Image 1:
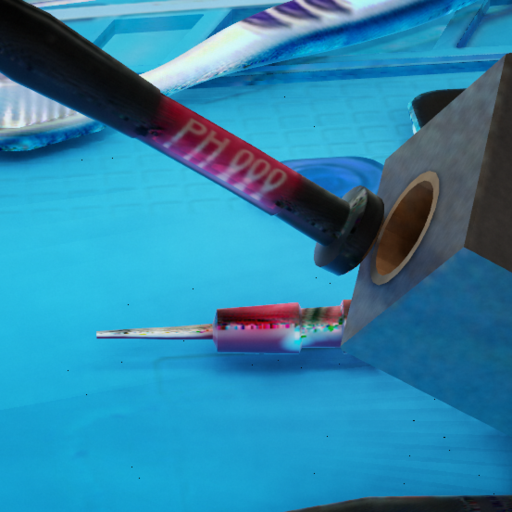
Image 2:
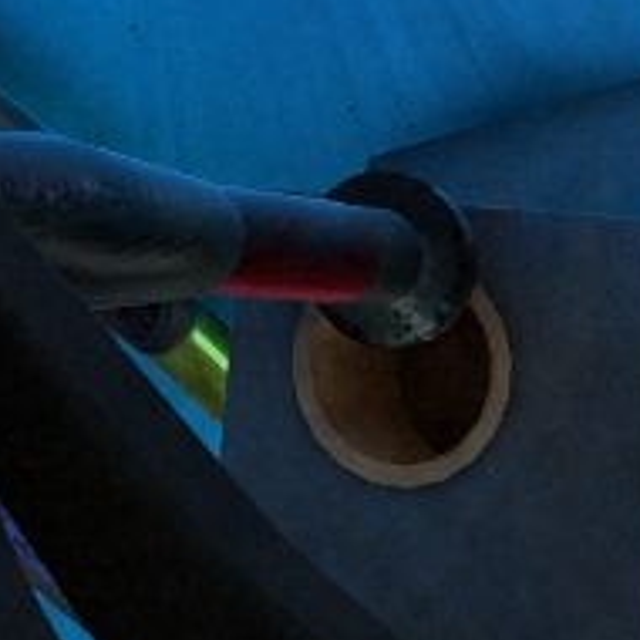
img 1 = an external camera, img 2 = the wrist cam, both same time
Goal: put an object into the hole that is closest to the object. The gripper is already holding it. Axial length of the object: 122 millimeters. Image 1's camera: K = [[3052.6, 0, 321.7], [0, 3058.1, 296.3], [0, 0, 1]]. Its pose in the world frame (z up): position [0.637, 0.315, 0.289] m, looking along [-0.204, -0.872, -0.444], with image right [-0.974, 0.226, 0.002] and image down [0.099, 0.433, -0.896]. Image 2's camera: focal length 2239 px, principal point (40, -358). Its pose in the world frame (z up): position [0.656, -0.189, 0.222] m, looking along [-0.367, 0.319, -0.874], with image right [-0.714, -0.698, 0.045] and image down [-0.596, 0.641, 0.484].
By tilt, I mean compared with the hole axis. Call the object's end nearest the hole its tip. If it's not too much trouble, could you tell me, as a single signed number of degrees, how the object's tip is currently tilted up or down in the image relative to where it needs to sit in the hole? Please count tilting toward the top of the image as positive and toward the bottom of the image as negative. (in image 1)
-3°
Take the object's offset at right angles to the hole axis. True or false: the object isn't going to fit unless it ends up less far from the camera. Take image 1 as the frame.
True
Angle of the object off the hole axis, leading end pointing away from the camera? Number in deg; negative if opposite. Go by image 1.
2
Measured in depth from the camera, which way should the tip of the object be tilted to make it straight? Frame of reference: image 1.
Toward the camera
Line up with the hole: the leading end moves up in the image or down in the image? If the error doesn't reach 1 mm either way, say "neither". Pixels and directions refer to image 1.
Up
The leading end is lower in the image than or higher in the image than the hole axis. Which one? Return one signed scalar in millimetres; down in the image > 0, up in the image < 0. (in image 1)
5
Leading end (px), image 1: (361, 239)
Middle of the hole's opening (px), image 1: (404, 227)
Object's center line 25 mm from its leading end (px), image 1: (234, 163)
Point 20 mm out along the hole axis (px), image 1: (297, 171)
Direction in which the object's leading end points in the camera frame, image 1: [0.81, 0.47, 0.35]
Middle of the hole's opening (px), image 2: (399, 363)
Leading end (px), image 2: (402, 259)
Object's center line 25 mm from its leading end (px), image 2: (284, 248)
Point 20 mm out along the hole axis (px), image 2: (304, 349)
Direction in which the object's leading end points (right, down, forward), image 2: [0.50, 0.26, 0.83]
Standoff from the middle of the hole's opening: 3 mm
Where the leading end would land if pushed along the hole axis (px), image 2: (414, 262)
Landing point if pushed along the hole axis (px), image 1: (377, 247)
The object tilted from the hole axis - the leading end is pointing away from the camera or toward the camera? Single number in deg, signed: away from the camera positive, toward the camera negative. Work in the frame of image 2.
1
